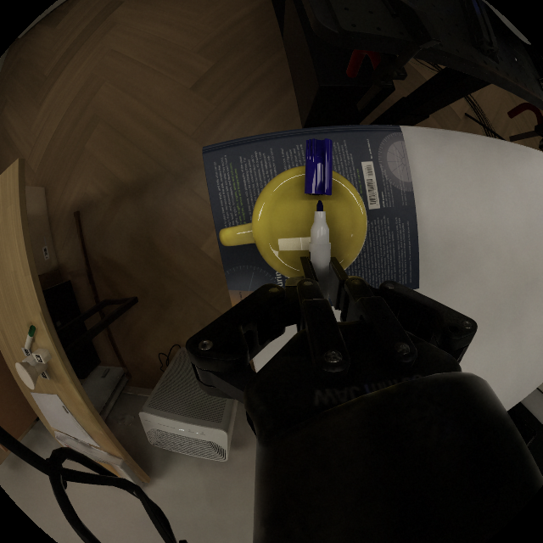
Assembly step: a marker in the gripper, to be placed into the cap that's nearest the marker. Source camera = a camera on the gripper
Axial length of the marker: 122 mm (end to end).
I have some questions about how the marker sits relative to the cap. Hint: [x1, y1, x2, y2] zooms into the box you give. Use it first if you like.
[290, 150, 390, 250]
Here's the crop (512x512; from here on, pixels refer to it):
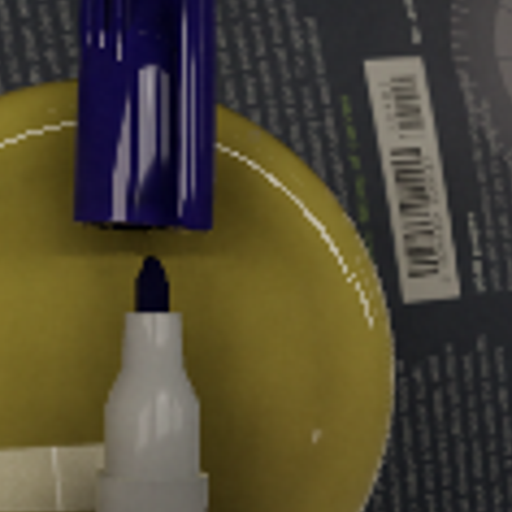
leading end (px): x=152, y=255
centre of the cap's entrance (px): x=131, y=227
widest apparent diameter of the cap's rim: 100 px
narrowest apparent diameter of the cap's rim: 6 px
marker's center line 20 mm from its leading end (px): x=152, y=408
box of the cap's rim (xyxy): [81, 223, 181, 231]
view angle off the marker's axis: 87°
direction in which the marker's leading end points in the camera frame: [-0.02, -0.97, -0.25]
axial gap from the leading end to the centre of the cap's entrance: 4 mm
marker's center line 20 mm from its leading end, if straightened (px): x=144, y=408
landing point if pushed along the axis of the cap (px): x=153, y=227

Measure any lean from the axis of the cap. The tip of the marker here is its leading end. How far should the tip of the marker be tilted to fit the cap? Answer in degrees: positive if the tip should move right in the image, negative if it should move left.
+3°

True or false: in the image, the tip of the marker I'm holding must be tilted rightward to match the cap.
True
